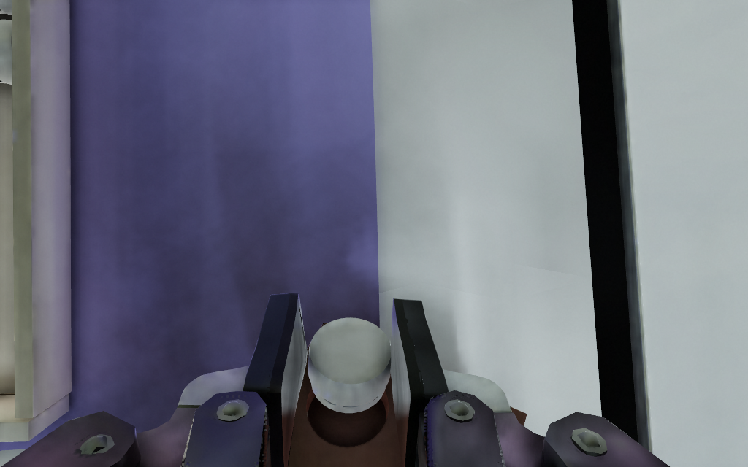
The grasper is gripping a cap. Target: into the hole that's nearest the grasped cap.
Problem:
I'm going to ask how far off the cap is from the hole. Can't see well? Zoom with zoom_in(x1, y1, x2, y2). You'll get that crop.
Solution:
zoom_in(270, 297, 440, 467)
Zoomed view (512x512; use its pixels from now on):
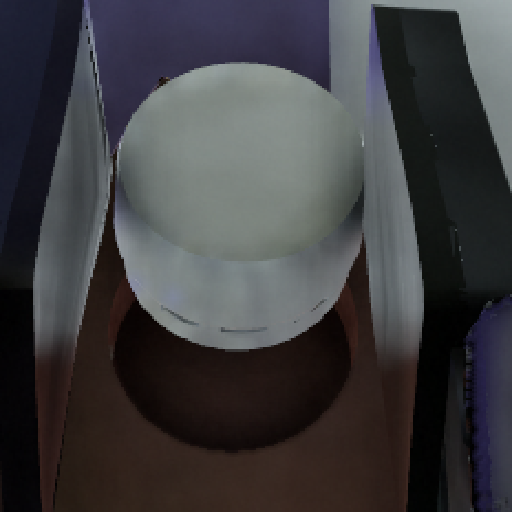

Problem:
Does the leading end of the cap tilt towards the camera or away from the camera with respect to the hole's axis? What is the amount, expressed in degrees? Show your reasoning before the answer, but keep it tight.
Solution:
If it were straight, the cap would be seen about 26° from end-on
It's seen about 34° from end-on
Its back end leans 34 - 26 = 8° away from the camera, so its leading end points towards the camera
Answer: towards, 8 degrees

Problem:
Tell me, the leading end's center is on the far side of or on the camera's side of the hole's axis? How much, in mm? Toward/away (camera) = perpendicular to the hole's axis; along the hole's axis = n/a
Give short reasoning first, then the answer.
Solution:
Leading end at (237, 247), hole at (233, 325)
Gap along the axis ≈ 8.2 mm
Pushed straight in, it lands at (235, 287)
Its miss has a component of 38.0 px away from the camera
Scale that way ≈ 10.21 px/mm
Offset = 38.0 / 10.21 = 3.7 mm
Answer: far side, 3.7 mm

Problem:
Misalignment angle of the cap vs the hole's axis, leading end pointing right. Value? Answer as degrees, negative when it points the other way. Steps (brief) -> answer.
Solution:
Leading end at (237, 247)
10 mm back along its center line: (241, 180)
If it were straight, that would be at (240, 193)
The difference has a component of 0.8 px right
At about 11.65 px/mm, that's 0.8 / 11.65 = 0.1 mm
Its back end leans asin(0.1 / 10) = 1° that way, so its leading end points left
Answer: -1

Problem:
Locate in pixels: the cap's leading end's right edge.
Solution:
(352, 252)

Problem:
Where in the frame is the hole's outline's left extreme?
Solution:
(109, 321)

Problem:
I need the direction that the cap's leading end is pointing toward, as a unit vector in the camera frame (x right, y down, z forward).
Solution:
[-0.07, 0.77, 0.64]

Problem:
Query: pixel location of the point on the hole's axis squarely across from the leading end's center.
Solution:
(235, 286)
